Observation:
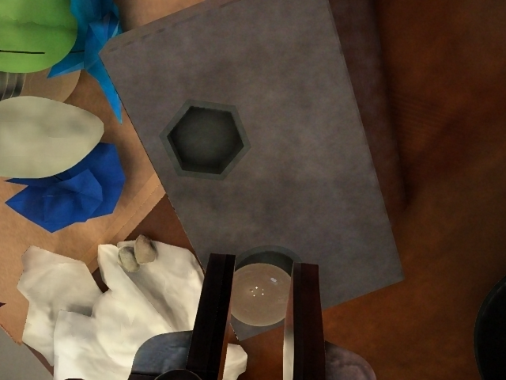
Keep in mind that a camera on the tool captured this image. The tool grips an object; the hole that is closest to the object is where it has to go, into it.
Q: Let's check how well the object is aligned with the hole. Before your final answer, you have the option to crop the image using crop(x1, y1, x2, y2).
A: crop(180, 170, 370, 360)
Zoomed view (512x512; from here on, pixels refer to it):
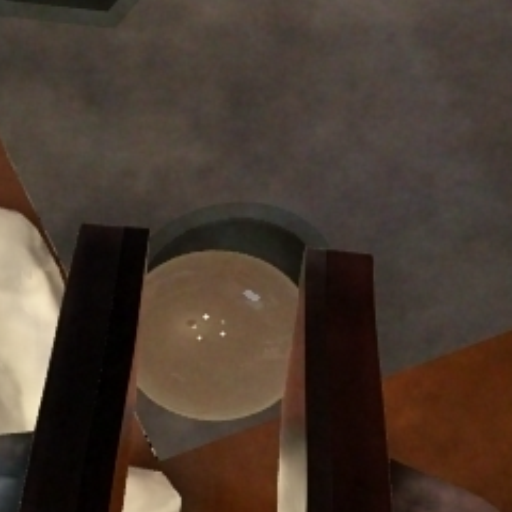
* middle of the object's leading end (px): (217, 308)
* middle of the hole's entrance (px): (229, 297)
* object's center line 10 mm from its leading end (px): (213, 377)
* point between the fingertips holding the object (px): (217, 309)
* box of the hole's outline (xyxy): [137, 218, 321, 372]
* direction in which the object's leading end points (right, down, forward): [0.05, -0.51, 0.86]
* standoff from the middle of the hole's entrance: 14 mm
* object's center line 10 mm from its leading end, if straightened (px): (231, 368)
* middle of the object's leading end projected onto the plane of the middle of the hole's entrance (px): (199, 235)

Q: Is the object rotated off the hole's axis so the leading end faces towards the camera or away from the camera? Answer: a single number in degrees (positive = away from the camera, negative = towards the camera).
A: -4

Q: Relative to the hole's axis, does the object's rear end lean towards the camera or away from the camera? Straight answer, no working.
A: away

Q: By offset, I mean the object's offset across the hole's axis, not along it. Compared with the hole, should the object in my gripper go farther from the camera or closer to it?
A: It should go farther from the camera.

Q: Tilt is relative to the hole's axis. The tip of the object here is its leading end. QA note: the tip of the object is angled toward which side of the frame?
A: Right

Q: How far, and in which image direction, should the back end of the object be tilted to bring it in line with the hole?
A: 11° to the right
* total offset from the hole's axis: 9 mm
